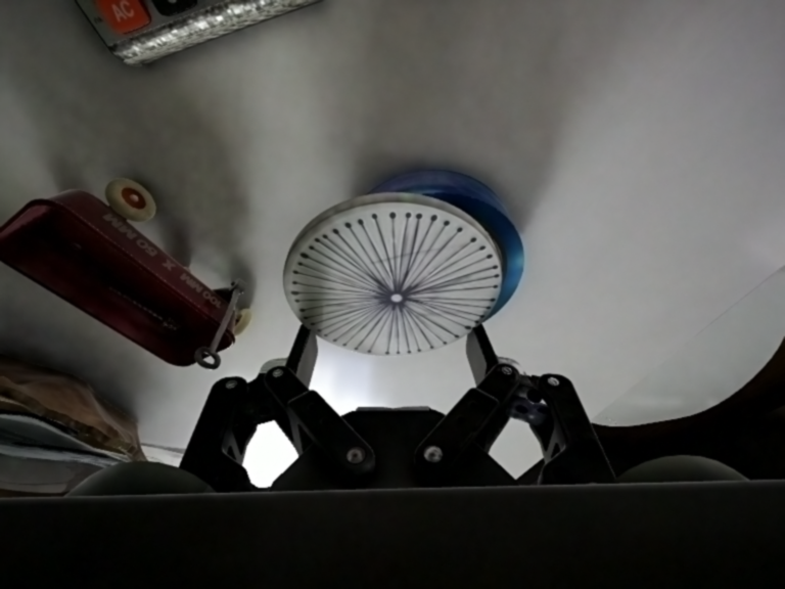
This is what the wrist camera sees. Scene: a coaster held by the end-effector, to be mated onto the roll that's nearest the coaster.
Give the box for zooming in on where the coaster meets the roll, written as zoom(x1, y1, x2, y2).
zoom(130, 0, 610, 480)
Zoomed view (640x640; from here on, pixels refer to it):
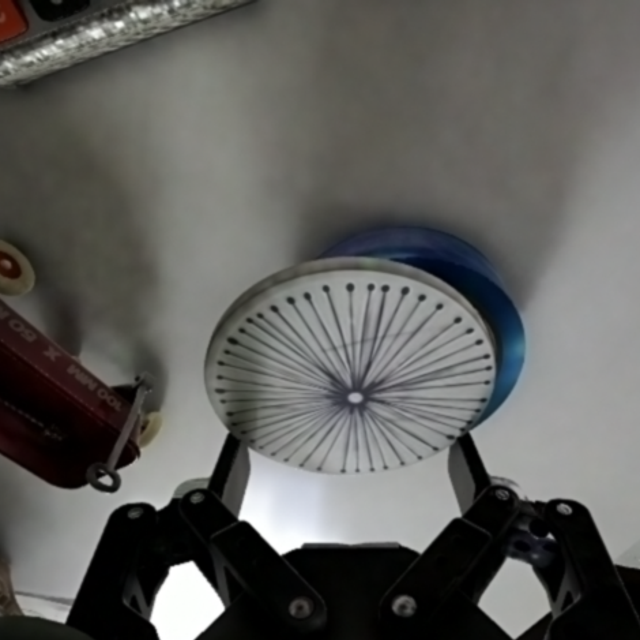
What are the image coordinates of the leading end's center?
(350, 379)
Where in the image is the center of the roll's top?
(399, 371)
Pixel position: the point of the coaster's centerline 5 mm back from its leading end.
(350, 389)
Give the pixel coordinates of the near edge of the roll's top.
(394, 256)
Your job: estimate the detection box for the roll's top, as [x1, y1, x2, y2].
[275, 256, 526, 452]
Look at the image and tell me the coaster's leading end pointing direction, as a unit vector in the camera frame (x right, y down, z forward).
[-0.02, -0.72, 0.69]
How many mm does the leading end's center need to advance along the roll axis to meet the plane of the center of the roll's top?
10.3 mm
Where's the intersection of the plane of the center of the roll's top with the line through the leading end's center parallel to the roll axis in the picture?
(349, 362)
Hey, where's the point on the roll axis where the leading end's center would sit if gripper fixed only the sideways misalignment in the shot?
(402, 389)
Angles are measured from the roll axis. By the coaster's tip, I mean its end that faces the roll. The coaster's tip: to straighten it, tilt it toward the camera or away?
Away, by 4°.
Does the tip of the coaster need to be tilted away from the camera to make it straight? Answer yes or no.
yes
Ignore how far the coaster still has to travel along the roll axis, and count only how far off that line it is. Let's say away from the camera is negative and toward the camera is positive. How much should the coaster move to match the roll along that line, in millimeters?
-6.9 mm
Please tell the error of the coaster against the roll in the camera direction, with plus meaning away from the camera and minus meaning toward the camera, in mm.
-6.9 mm
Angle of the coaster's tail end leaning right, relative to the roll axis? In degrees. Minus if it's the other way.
0
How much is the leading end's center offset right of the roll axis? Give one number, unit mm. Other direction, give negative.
-18.9
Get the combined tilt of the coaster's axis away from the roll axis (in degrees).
4
